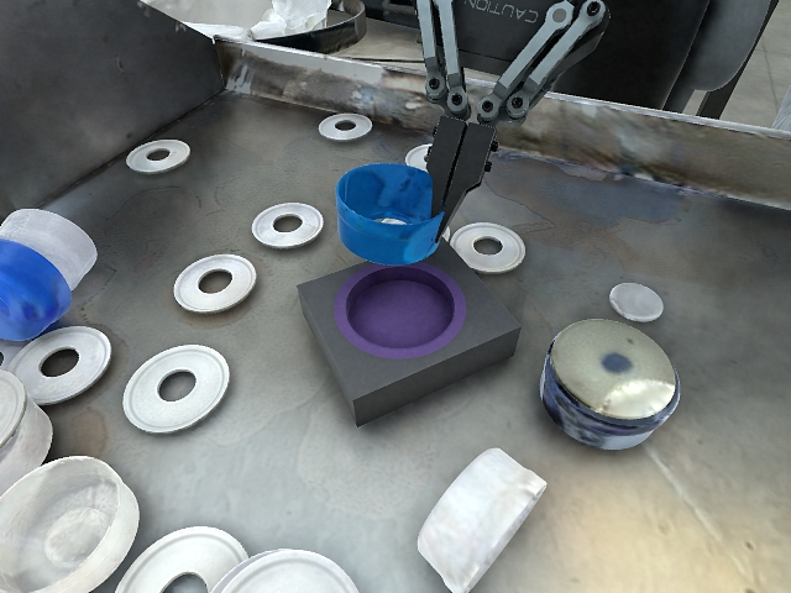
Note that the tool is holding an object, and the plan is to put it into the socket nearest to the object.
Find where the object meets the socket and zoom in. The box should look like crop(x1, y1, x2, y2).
crop(300, 160, 550, 410)
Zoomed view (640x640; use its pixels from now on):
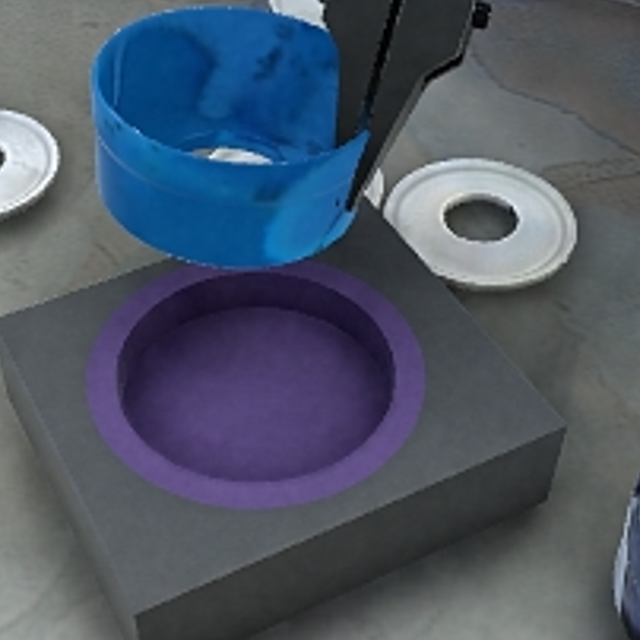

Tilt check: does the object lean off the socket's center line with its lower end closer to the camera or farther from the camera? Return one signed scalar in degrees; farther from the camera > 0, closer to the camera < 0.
-3

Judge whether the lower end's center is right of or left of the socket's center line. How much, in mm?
left, 5 mm

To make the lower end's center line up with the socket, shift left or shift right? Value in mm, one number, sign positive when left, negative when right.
-5

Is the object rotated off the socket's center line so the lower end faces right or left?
left

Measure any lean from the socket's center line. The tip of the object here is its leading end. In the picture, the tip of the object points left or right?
left

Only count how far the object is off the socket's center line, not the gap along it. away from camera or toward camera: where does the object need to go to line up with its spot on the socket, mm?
toward camera, 29 mm

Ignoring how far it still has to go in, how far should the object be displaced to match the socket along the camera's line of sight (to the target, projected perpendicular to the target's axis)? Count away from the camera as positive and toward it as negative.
-29 mm

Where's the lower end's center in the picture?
(227, 190)

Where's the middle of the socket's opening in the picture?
(255, 369)

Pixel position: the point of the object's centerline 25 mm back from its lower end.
(238, 92)

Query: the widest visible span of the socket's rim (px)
280 px

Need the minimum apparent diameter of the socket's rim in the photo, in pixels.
210 px

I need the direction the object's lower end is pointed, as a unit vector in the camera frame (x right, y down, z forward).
[-0.09, 0.72, 0.69]

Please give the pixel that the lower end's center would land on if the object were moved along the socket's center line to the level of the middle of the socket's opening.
(231, 278)

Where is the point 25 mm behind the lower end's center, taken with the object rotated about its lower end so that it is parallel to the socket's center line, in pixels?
(224, 95)
